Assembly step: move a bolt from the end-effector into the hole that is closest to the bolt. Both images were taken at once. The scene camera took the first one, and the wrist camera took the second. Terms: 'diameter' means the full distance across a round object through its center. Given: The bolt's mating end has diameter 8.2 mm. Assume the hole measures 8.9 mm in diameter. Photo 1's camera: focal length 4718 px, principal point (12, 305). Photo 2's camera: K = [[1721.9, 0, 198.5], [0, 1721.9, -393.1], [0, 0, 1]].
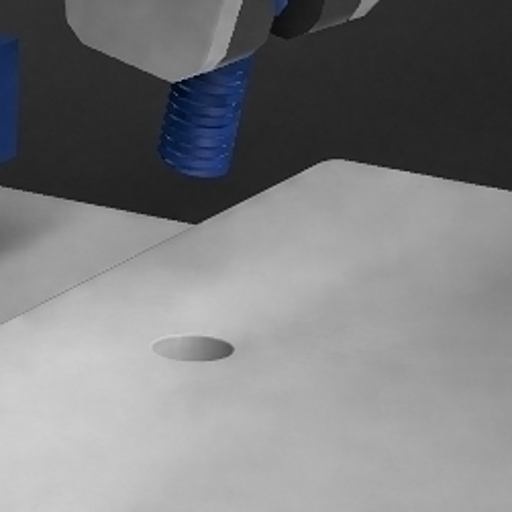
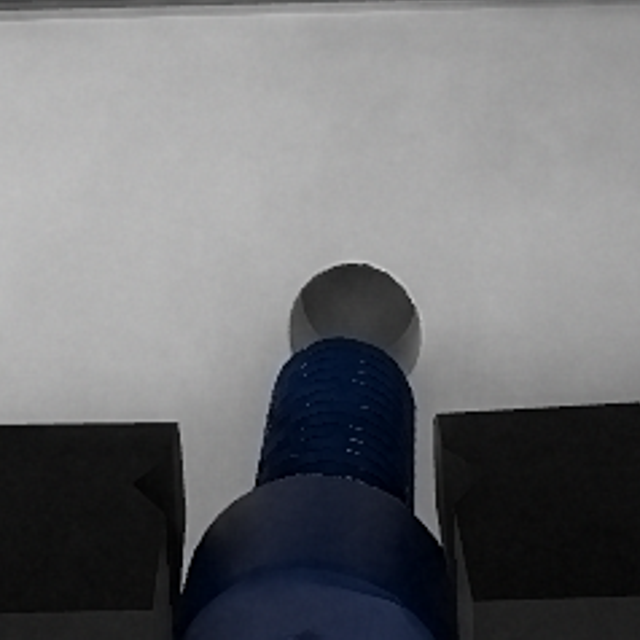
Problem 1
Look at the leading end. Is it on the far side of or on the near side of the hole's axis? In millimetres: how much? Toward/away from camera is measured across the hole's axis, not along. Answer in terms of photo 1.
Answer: Far side, 0.1 mm

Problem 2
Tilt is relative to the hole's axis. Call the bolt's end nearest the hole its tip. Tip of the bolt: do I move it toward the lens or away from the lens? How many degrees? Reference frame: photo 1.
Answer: Toward the lens, 7.0°

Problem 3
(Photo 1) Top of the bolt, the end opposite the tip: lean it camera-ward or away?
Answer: Away

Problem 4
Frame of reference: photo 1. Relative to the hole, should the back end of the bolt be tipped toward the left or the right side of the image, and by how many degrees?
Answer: Toward the left side, 9.3 degrees
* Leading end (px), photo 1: (192, 160)
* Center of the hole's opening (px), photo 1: (192, 347)
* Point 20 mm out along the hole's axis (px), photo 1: (198, 176)
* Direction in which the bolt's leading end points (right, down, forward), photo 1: [-0.17, 0.89, 0.43]
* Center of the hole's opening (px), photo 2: (355, 332)
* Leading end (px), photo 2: (342, 404)
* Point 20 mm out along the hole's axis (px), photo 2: (348, 407)
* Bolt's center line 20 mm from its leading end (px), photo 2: (323, 608)
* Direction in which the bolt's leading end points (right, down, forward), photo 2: [0.13, -0.01, 0.99]
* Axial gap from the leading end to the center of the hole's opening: 21.7 mm
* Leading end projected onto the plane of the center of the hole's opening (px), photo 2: (351, 322)
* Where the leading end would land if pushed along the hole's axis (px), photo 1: (186, 346)

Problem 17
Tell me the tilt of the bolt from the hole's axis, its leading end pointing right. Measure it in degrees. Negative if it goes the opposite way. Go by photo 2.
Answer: 1.2

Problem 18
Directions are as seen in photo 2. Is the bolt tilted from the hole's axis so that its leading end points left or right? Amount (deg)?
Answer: Right, 1.2°

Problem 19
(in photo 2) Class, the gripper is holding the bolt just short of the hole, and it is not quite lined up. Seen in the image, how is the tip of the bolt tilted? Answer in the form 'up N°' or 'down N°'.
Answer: up 11.6°

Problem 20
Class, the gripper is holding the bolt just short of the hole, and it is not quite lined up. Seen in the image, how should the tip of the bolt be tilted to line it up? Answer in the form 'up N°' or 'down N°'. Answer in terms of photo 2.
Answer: down 11.6°
